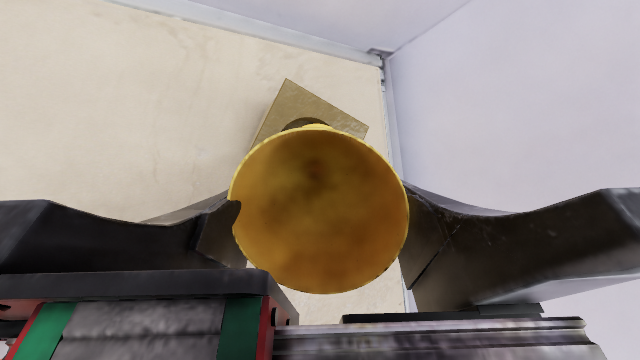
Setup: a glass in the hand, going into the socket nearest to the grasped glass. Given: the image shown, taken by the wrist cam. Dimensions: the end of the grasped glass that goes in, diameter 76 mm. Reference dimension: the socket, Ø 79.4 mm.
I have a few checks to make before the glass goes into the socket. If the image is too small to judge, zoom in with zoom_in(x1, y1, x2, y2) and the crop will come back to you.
zoom_in(240, 10, 490, 260)
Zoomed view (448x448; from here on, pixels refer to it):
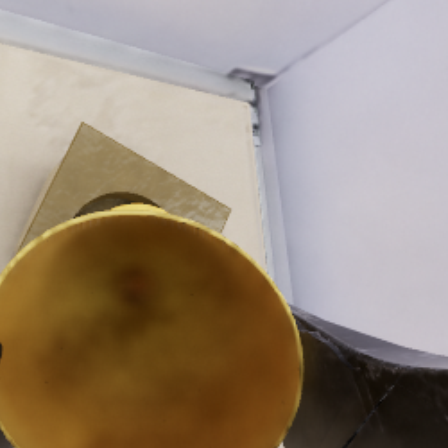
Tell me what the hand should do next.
Tilt the glass's rear end 11° right and 11° toward the top of the picture, pivoting on its leading end. Move the glass 6 mm left and 8 mm toward the top of the picture. Then slide it straight in.
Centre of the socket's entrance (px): [123, 253]
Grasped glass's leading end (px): [136, 265]
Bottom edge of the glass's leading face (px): [136, 322]
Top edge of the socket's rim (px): [123, 192]
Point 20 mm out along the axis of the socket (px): [129, 251]
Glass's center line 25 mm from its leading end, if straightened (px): [146, 264]
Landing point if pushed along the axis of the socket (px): [132, 265]
